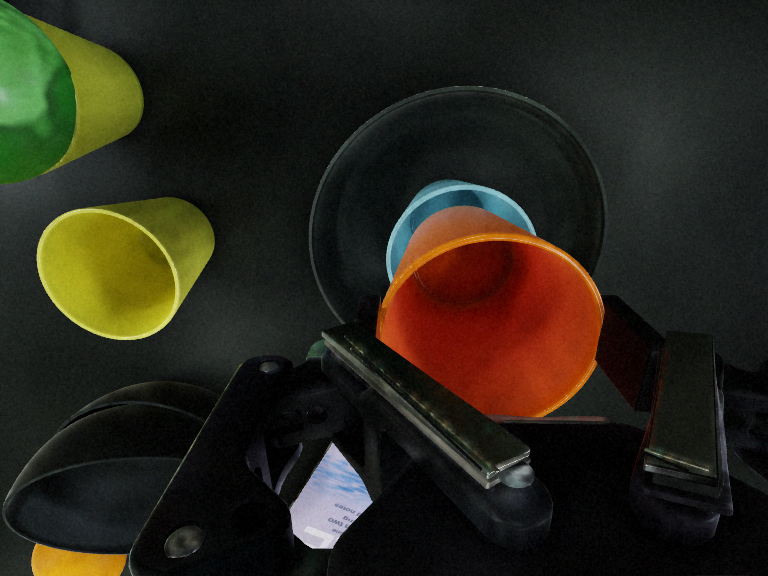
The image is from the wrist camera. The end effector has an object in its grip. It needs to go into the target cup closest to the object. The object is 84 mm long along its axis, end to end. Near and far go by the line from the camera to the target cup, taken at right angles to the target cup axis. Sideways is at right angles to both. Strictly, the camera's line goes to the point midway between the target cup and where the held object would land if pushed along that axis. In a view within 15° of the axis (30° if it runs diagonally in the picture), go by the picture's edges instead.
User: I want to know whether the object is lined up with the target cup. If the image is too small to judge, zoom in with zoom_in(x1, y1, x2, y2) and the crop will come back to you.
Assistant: zoom_in(320, 140, 630, 450)
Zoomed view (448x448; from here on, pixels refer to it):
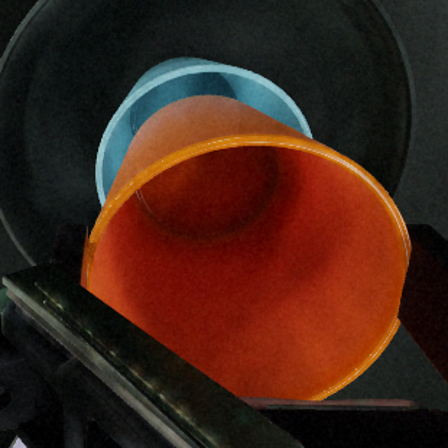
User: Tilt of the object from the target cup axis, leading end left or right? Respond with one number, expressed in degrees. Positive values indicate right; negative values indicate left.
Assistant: 0
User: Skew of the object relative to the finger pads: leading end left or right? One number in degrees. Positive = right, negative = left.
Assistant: 0
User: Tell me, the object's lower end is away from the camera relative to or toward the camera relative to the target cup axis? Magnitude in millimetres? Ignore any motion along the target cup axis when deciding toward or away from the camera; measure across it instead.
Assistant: Toward, 3 mm
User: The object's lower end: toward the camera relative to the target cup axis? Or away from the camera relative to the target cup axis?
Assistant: Toward
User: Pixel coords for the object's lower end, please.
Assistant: [202, 169]
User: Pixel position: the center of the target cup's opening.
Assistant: [205, 175]
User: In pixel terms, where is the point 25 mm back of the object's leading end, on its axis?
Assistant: [211, 197]
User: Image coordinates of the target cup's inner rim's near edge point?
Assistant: [170, 79]
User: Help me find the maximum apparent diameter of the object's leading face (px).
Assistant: 157 px
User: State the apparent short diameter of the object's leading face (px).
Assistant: 143 px
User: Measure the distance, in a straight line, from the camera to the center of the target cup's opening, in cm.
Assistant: 23.8 cm
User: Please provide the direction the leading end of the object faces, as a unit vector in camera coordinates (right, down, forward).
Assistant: [0.04, -0.41, 0.91]
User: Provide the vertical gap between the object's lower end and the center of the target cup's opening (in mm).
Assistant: 1 mm
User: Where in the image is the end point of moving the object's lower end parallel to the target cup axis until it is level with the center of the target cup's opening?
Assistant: [202, 168]
